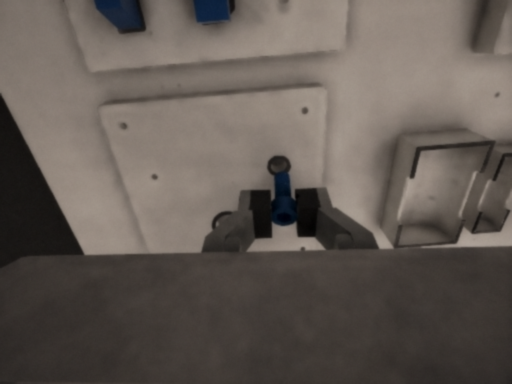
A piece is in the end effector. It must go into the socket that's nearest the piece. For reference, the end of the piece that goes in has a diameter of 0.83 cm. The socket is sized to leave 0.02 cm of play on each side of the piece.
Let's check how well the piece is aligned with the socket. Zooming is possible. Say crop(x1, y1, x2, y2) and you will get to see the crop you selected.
crop(230, 140, 330, 240)
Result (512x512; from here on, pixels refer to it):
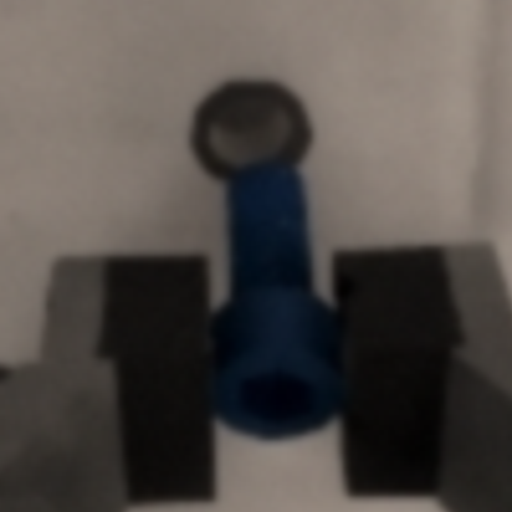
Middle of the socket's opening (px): (250, 134)
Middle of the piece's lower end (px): (265, 186)
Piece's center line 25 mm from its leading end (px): (274, 366)
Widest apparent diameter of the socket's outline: 83 px
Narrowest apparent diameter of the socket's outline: 75 px
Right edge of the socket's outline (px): (291, 123)
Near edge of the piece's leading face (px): (256, 157)
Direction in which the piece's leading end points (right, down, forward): [0.03, -0.70, 0.71]
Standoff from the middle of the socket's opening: 5.5 mm
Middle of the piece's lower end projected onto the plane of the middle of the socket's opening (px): (259, 164)
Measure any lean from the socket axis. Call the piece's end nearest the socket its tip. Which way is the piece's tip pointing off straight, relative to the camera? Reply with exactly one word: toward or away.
toward
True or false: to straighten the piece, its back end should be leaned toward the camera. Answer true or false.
true
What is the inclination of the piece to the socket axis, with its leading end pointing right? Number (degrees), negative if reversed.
7
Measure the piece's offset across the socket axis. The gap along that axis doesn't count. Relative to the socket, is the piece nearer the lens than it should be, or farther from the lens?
Farther
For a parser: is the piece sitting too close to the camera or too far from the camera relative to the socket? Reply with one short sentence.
It is too far from the camera.
